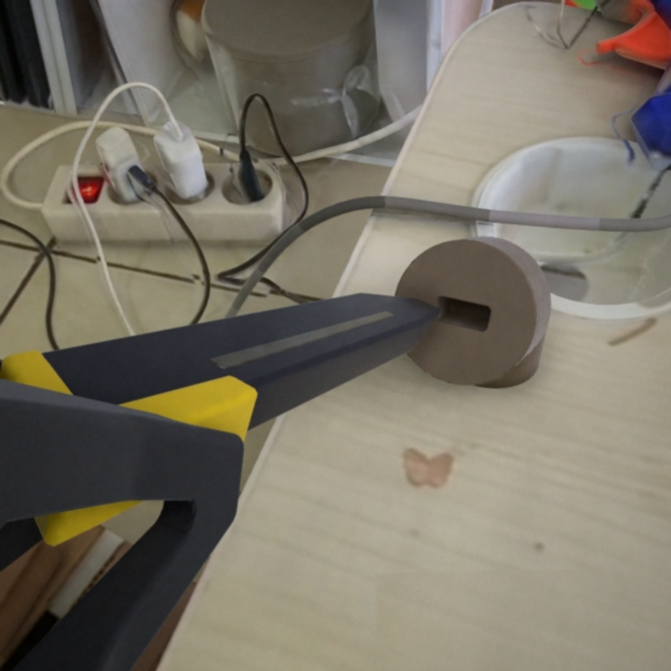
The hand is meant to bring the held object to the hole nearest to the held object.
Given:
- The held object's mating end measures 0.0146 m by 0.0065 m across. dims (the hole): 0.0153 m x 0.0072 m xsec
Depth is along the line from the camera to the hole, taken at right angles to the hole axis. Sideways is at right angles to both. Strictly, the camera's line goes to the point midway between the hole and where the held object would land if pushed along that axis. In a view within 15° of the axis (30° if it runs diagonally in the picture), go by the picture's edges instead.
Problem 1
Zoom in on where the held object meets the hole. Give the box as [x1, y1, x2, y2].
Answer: [310, 210, 520, 420]
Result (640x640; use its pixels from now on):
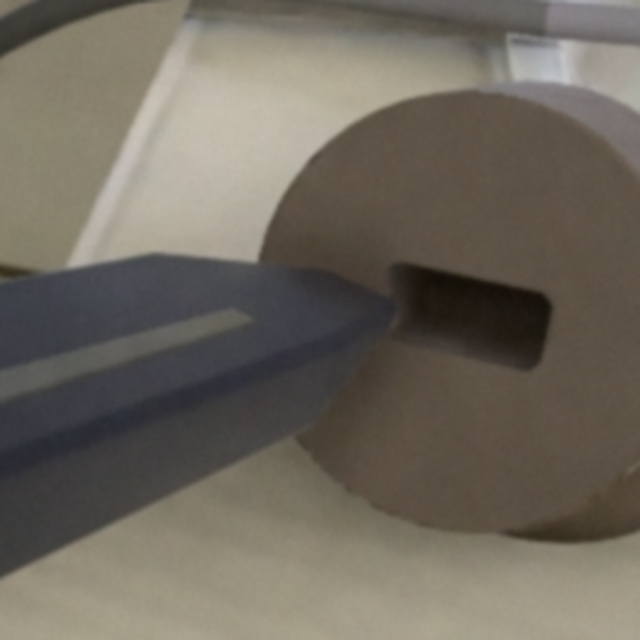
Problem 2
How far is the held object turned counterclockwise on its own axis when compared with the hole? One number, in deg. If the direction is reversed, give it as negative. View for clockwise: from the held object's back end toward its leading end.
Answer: -10.3
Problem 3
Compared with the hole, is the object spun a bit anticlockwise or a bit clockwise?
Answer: clockwise
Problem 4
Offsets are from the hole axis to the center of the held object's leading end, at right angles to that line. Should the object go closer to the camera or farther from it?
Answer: Closer
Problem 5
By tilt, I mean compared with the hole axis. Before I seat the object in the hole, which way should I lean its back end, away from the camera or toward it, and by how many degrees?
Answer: Toward the camera, by 5.3 degrees.
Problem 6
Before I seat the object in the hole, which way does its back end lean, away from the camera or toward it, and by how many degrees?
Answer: Away from the camera, by 5.3 degrees.
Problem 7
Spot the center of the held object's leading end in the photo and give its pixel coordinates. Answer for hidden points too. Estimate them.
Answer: [356, 298]
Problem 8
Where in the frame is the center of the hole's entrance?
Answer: [462, 316]
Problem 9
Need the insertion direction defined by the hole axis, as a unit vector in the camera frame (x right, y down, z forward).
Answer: [0.41, -0.15, 0.90]
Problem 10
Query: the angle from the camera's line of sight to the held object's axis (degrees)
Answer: 24.3
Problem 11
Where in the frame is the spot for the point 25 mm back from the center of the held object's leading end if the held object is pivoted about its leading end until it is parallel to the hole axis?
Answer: [261, 336]
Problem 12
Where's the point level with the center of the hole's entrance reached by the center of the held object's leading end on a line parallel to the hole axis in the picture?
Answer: [363, 295]
